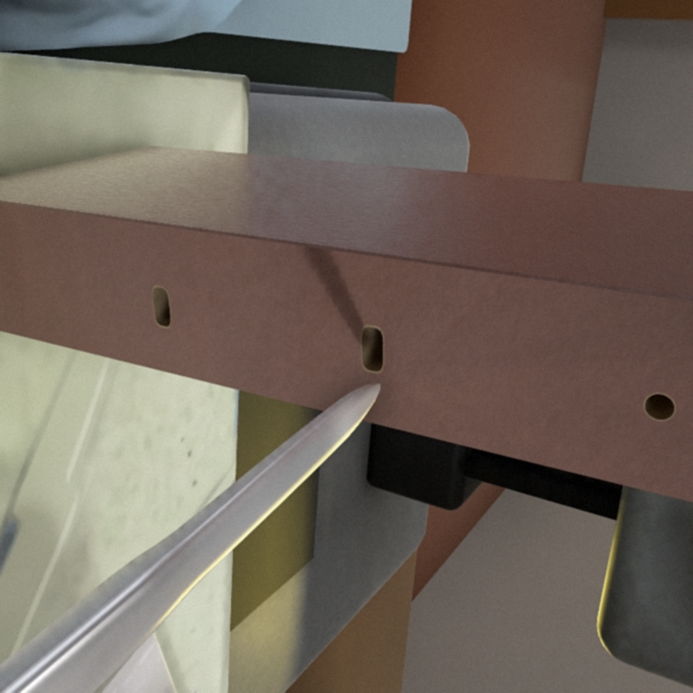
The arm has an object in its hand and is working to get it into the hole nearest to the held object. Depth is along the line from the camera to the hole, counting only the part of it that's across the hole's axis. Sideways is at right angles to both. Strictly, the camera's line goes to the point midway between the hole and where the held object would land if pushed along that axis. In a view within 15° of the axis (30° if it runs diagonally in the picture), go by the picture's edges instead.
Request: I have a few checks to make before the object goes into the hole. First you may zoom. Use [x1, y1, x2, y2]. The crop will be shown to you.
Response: [300, 310, 500, 510]
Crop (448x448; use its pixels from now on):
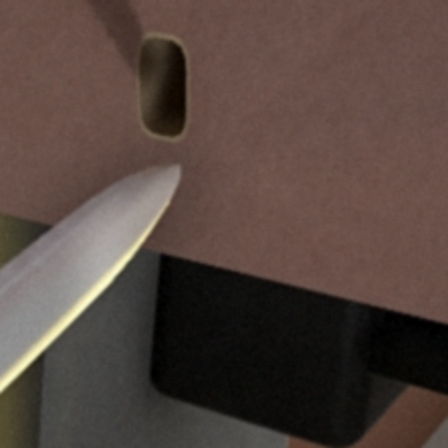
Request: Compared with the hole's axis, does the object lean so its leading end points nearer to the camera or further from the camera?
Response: Further
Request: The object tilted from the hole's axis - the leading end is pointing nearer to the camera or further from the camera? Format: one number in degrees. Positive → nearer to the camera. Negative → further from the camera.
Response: -7
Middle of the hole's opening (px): (162, 87)
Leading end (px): (178, 171)
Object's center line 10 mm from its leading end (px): (113, 228)
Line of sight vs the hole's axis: 35°
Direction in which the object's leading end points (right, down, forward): [0.40, -0.28, 0.87]
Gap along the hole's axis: 2 mm
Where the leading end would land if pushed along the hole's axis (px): (196, 156)
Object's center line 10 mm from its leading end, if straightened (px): (98, 238)
